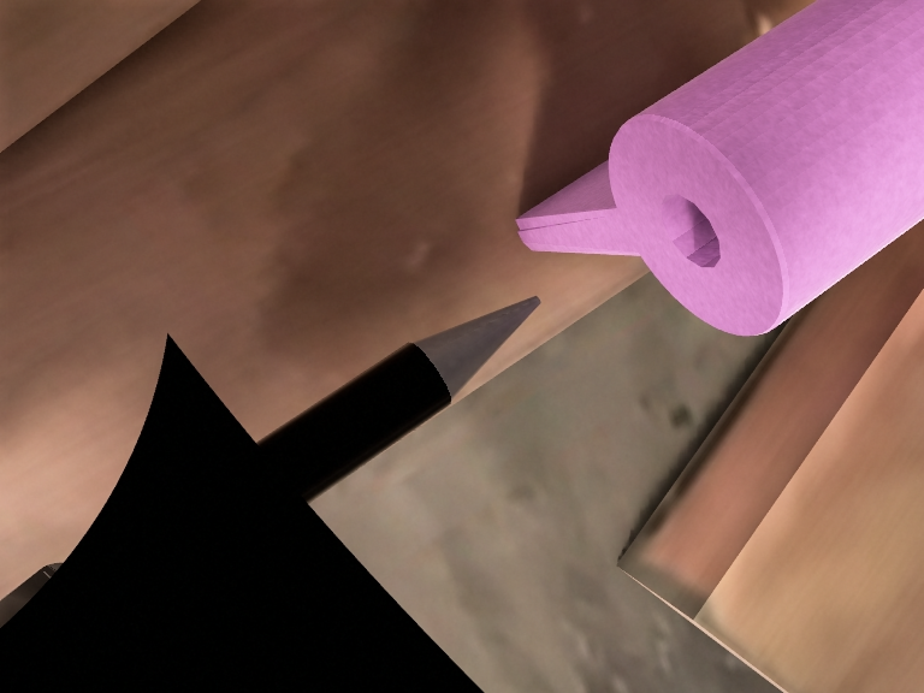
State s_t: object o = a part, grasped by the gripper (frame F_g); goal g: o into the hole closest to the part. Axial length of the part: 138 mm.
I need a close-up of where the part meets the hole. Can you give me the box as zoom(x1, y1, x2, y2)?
zoom(350, 10, 890, 550)
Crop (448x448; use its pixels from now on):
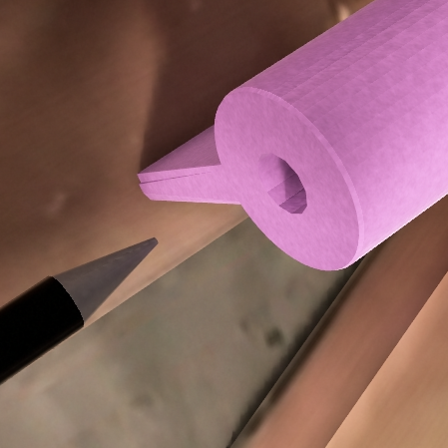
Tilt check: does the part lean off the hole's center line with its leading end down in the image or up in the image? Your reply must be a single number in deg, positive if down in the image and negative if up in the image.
0
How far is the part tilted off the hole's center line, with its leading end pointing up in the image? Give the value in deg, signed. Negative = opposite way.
0
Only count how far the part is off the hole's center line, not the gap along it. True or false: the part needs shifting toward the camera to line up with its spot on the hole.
True
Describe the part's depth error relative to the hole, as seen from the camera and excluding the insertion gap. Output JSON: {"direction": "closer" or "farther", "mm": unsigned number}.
{"direction": "farther", "mm": 3.6}
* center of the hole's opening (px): (281, 183)
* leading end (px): (155, 240)
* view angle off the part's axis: 71°
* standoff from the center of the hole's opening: 17.0 mm
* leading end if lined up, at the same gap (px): (177, 254)
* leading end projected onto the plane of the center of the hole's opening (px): (257, 172)
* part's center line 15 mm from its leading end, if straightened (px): (59, 305)
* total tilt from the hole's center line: 1°
